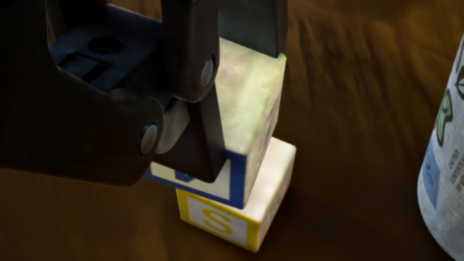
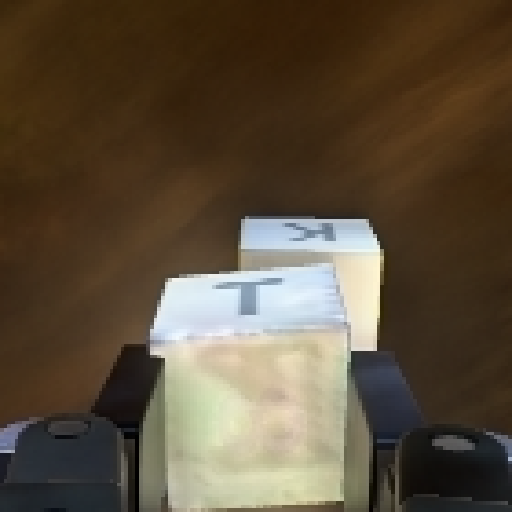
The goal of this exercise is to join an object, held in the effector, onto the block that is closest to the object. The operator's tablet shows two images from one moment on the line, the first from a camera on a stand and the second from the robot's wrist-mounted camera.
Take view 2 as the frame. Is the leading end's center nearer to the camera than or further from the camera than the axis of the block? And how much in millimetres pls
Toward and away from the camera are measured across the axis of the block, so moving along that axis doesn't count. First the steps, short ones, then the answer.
View 2: leading end at [255, 348], block at [308, 317]
View 1: leading end at [210, 147], block at [236, 165]
Let g be the gap along the axis, d the offset away from view 2's camera, and s the offset to the right in view 2
s ≈ -10.5 mm
In view 2 it looks 4.1 mm out along the axis: 0.33 g + 0.94 d + 0.08 s = 4.1
In view 1 it looks 4.6 mm out along the axis: 0.45 g - 0.29 d + 0.84 s = 4.6
Solving: g = 27.1 mm, d = -4.3 mm
So: Nearer, 4.3 mm
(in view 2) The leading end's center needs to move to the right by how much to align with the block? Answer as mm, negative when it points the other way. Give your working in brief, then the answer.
Leading end at [255, 348], block at [308, 317]
Gap along the axis ≈ 27.1 mm
Pushed straight on, it lands at [256, 302]
Its miss has a component of 50.5 px to the left
Scale that way ≈ 4.82 px/mm
Offset = 50.5 / 4.82 = 10.5 mm
So: 10.5
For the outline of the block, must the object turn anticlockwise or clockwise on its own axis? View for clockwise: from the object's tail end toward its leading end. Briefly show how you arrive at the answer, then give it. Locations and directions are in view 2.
Across its leading end, its midline runs from [174, 354] to [338, 341]
Matched to the block, that would run from [173, 346] to [338, 349]
So it's rolled about 6° anticlockwise
So: Clockwise
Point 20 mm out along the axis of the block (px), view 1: [237, 133]
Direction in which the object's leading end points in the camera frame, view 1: [-0.01, 0.50, 0.86]
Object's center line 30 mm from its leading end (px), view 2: [256, 418]
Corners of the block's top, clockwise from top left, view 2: [238, 247], [384, 250], [375, 384], [236, 381]
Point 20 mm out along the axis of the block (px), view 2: [313, 351]
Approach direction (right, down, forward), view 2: [0.06, -0.33, 0.94]
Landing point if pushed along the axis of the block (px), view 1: [212, 189]
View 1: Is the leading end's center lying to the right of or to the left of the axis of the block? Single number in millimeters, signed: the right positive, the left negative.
-7.7
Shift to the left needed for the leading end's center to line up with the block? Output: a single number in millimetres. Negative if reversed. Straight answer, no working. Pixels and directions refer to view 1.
-7.7
